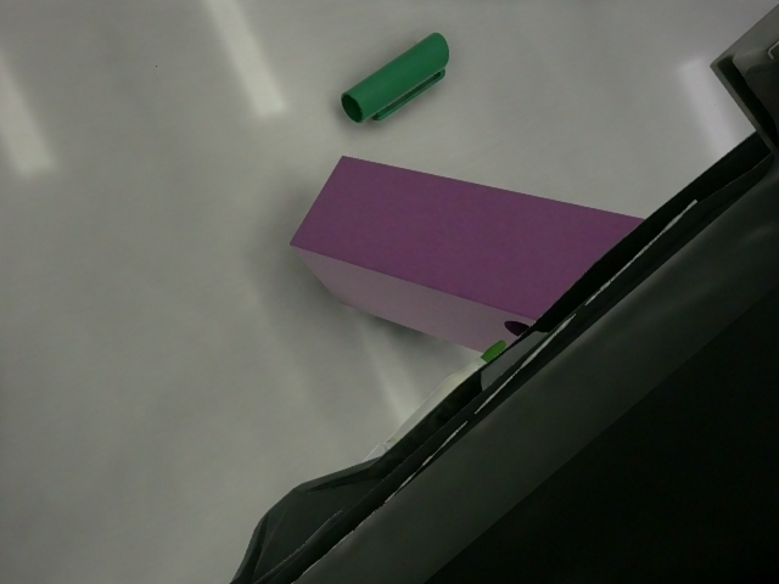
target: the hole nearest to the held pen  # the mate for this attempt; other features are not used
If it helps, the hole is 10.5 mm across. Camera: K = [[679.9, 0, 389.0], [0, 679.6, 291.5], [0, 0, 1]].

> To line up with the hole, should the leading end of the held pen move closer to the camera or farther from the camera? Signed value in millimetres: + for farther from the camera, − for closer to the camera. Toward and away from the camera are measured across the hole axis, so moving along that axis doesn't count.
5.1
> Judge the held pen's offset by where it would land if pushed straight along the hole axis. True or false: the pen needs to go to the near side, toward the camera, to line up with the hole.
False
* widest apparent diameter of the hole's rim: 45 px
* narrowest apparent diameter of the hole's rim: 15 px
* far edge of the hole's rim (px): (521, 338)
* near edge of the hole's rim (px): (528, 325)
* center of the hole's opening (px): (524, 332)
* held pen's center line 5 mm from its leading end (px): (490, 356)
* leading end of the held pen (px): (504, 341)
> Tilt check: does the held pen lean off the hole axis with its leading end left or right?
right
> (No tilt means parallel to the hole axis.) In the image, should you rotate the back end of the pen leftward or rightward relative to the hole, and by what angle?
Rightward, 16.6°
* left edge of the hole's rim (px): (504, 322)
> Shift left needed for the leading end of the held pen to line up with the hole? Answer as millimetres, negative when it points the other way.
-3.3
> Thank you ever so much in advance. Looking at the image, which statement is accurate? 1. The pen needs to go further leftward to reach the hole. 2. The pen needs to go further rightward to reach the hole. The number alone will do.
2
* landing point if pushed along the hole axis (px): (514, 319)
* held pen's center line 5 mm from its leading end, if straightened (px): (495, 360)
